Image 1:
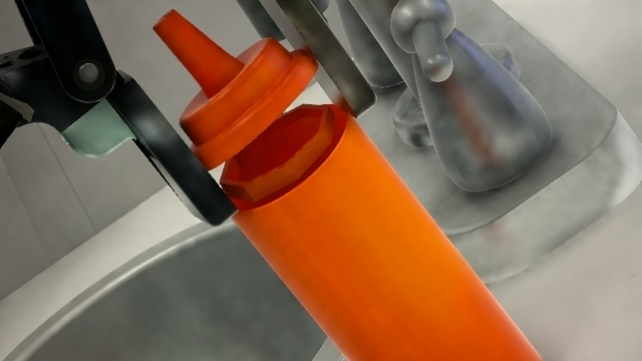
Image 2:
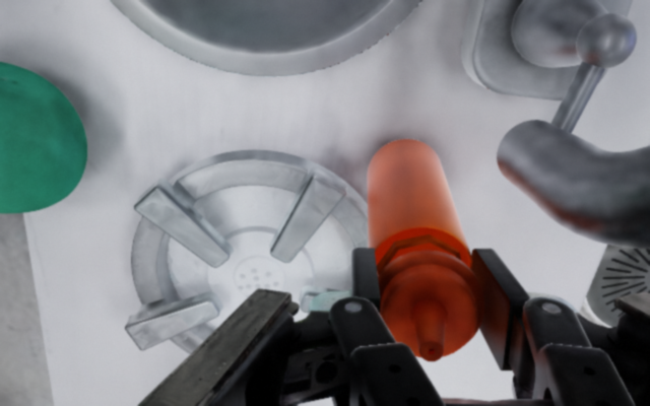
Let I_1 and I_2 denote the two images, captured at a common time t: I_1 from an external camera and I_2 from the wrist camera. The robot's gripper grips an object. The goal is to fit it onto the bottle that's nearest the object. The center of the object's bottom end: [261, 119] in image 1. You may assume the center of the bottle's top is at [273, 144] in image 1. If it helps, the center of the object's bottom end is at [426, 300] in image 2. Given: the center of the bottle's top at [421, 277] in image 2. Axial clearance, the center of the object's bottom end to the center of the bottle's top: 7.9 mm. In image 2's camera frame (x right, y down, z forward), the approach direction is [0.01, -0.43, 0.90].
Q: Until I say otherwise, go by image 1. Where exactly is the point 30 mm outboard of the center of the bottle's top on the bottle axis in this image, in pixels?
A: [198, 38]

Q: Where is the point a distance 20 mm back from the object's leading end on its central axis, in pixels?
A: [200, 50]

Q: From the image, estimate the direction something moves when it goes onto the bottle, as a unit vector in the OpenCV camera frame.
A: [0.53, 0.76, 0.38]

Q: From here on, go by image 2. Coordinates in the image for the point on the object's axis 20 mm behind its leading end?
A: [433, 330]

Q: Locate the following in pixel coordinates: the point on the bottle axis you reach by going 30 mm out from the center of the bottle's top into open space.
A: [438, 338]

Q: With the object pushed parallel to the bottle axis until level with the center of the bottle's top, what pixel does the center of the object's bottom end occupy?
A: [422, 286]

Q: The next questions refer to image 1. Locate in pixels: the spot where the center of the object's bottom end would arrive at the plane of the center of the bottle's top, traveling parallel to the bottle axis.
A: [280, 146]

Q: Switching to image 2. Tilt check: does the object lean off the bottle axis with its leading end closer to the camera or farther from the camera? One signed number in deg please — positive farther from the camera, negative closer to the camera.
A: 13

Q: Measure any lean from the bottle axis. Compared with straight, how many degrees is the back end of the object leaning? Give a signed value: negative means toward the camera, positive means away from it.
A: -13°

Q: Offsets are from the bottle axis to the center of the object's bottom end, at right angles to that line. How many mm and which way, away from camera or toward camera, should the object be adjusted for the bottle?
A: 4 mm toward the camera.

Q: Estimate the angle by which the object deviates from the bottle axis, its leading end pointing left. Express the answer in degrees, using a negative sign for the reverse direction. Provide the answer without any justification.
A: -1

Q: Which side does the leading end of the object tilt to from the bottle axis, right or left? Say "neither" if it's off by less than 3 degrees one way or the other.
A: neither

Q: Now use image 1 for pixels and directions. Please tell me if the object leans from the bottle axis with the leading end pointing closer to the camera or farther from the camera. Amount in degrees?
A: 11 degrees closer
